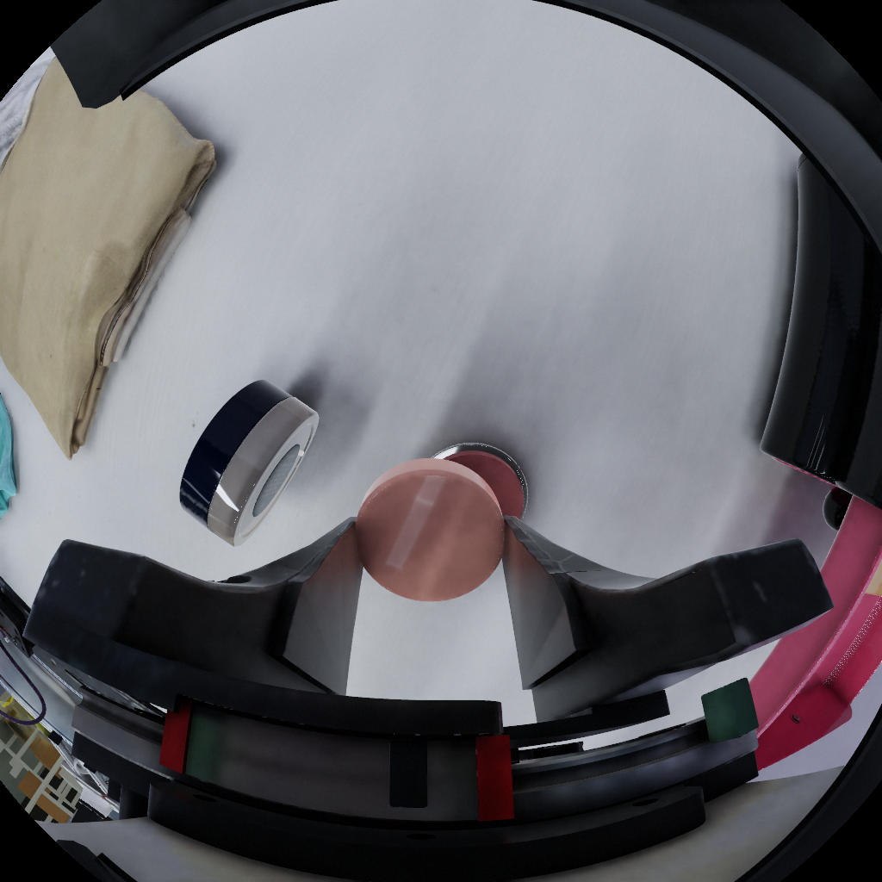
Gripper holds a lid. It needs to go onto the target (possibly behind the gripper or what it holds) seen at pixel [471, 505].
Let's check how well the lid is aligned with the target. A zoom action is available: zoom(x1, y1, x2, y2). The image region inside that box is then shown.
zoom(260, 310, 590, 640)
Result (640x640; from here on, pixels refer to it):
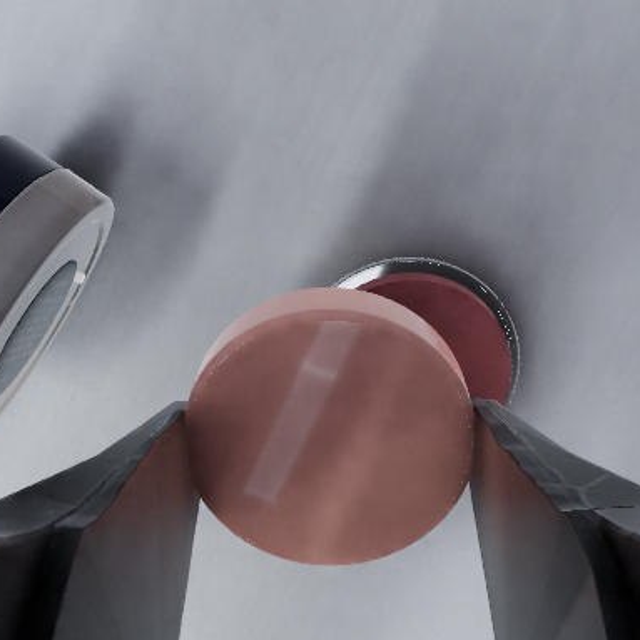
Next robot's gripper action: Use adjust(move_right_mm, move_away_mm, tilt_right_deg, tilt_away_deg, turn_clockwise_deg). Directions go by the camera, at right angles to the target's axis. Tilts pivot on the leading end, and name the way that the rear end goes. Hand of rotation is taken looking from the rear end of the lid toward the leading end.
adjust(17.7, 3.6, 0, 0, 0)
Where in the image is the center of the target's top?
(410, 379)
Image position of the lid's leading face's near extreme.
(317, 287)
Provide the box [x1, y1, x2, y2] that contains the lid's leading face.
[193, 286, 468, 531]
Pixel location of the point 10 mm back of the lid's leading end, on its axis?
(329, 443)
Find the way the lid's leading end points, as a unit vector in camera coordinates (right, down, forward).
[-0.01, -0.25, 0.97]
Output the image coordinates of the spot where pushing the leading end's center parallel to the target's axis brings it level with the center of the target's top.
(332, 371)
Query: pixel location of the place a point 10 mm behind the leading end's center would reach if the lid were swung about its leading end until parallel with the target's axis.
(329, 443)
